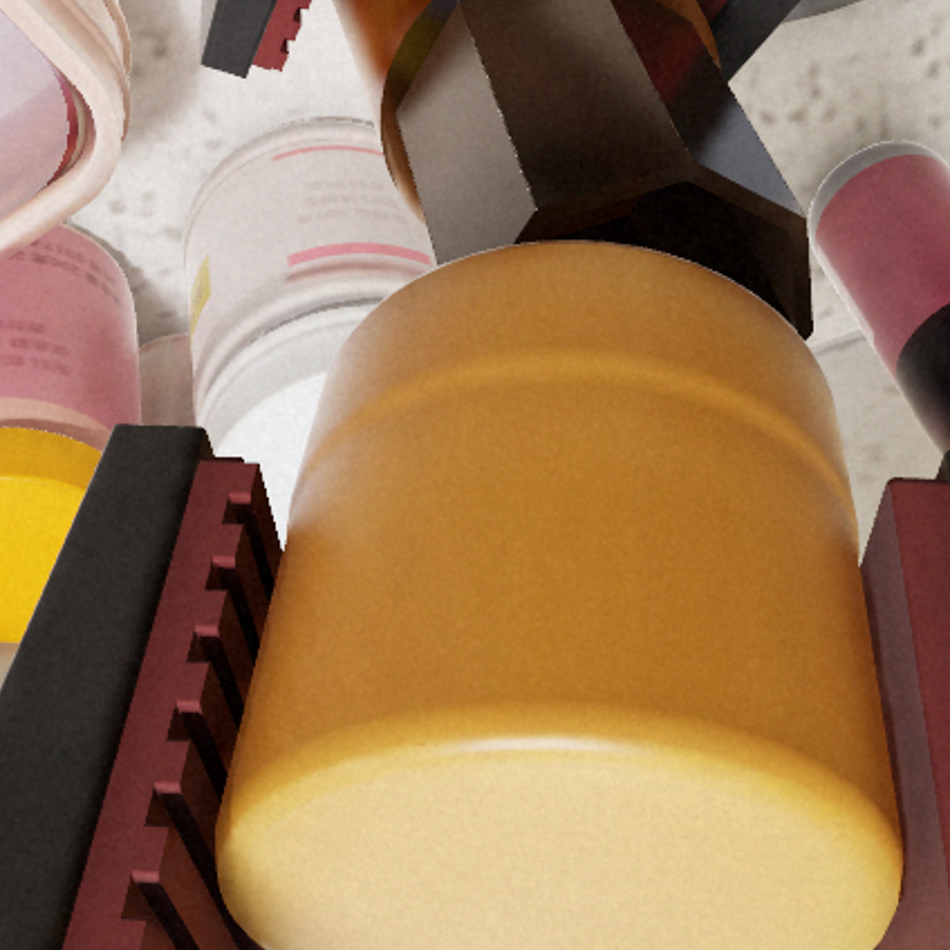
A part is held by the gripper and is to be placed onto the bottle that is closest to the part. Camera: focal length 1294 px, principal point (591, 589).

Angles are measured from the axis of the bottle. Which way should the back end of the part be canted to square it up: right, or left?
It should be canted right.
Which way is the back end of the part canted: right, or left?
It's canted left.
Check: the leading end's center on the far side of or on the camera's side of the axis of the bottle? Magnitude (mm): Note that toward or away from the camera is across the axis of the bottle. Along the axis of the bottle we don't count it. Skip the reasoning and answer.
6 mm to the camera's side
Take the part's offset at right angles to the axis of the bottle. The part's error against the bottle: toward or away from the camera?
Toward
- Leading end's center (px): (578, 449)
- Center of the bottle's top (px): (642, 332)
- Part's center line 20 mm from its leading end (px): (566, 711)
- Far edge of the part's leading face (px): (638, 602)
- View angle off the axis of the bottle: 43.2°
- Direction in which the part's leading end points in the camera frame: [0.02, -0.78, 0.62]
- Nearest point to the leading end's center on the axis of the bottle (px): (700, 472)
